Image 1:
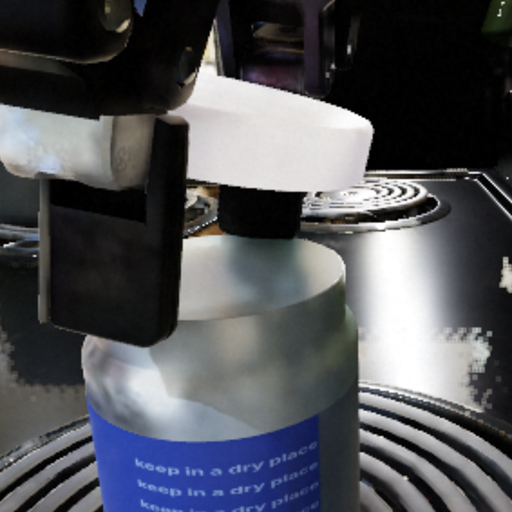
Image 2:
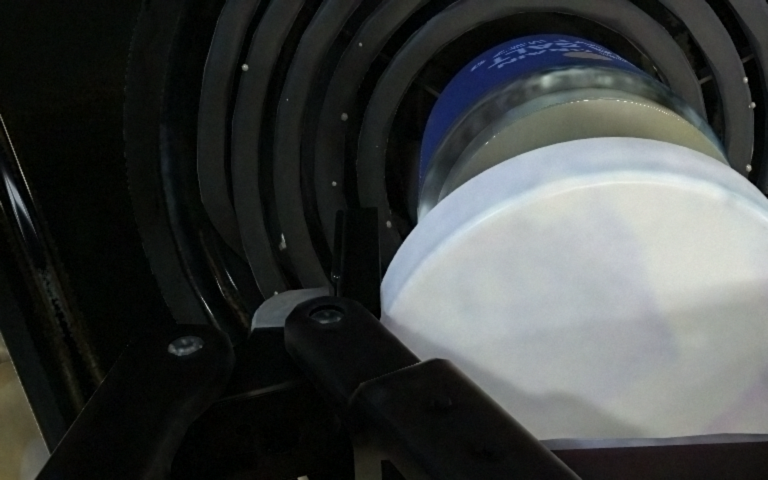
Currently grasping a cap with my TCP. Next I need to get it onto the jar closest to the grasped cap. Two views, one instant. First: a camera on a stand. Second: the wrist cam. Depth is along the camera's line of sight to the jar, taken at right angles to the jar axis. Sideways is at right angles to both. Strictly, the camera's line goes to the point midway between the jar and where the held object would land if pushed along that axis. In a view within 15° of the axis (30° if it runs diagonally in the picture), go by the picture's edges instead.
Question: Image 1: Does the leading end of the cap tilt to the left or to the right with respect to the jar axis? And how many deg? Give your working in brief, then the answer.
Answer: Leading end at (207, 144)
10 mm back along its center line: (214, 95)
If it were straight, that would be at (202, 94)
The difference has a component of 12.0 px to the right
At about 5.05 px/mm, that's 12.0 / 5.05 = 2.4 mm
Its back end leans asin(2.4 / 10) = 14° that way, so its leading end points to the left
So: left, 14°

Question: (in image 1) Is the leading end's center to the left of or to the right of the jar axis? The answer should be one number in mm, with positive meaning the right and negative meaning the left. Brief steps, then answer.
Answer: Leading end at (207, 144), jar at (219, 267)
Gap along the axis ≈ 29.1 mm
Pushed straight on, it lands at (219, 277)
Its miss has a component of 1.0 px to the left
Scale that way ≈ 4.51 px/mm
Offset = 1.0 / 4.51 = 0.2 mm
So: -0.2

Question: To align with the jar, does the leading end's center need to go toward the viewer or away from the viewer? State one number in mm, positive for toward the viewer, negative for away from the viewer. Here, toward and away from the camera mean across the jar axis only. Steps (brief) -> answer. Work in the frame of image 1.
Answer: Image 1: leading end at (207, 144), jar at (219, 267)
Image 2: leading end at (581, 328), jar at (589, 254)
Let g be the gap along the axis, d the offset away from image 1's camera, and s the offset to the right in image 1
s ≈ -0.2 mm
In image 1 it looks 25.5 mm out along the axis: 0.95 g + 0.32 d = 25.5
In image 2 it looks -6.7 mm across the axis (right is positive): 1.0 d - 0.06 s = -6.7
Solving: g = 29.1 mm, d = -6.7 mm
So: -6.7

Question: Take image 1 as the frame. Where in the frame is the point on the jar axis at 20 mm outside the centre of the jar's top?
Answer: (211, 181)

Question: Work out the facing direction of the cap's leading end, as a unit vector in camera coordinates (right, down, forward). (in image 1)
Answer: [-0.21, 0.93, 0.31]

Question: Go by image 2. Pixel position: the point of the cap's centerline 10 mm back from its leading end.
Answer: (596, 368)

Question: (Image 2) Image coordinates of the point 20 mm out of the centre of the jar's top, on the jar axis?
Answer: (610, 291)

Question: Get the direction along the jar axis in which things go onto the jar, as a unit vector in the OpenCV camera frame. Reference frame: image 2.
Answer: [0.04, -0.29, 0.96]

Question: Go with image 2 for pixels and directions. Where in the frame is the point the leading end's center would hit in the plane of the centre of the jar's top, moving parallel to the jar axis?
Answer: (556, 268)

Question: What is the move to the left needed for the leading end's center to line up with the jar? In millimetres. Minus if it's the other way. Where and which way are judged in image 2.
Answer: -6.7

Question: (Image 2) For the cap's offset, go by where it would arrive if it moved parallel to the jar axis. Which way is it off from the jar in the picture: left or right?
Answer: Left
